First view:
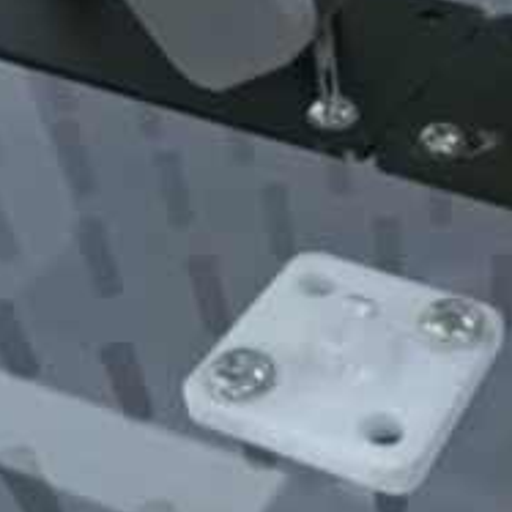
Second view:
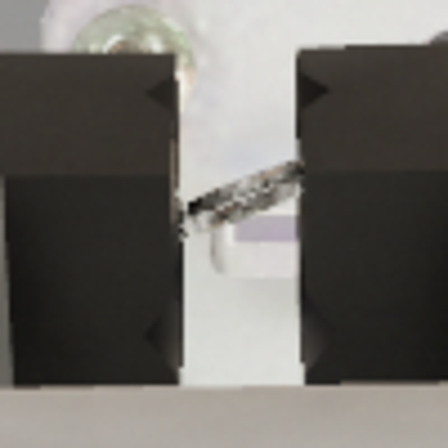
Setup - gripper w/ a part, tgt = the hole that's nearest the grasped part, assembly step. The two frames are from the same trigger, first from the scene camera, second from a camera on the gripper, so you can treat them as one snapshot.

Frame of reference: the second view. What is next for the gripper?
Tilt the part's back end 5.2° left, pivoting on its leading end. Roll it 19.9° clockwise, as seen from its back end. Then slide it straight in.
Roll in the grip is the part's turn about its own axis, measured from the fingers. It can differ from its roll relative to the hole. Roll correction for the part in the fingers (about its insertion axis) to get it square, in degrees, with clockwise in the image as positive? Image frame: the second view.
20.4°
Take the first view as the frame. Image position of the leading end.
(333, 119)
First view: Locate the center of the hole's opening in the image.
(348, 322)
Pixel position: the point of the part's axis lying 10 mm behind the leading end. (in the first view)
(324, 47)
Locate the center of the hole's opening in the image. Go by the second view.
(291, 227)
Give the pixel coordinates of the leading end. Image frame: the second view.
(241, 212)
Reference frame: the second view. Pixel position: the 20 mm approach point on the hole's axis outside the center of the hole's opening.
(269, 223)
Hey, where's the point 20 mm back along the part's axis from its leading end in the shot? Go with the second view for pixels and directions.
(241, 199)
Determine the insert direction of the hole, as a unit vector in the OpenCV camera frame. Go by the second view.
[0.12, 0.17, 0.98]
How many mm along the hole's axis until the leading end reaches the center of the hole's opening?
35 mm
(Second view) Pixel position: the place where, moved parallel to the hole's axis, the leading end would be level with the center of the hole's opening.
(285, 222)
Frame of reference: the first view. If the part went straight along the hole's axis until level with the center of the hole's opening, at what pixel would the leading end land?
(352, 321)
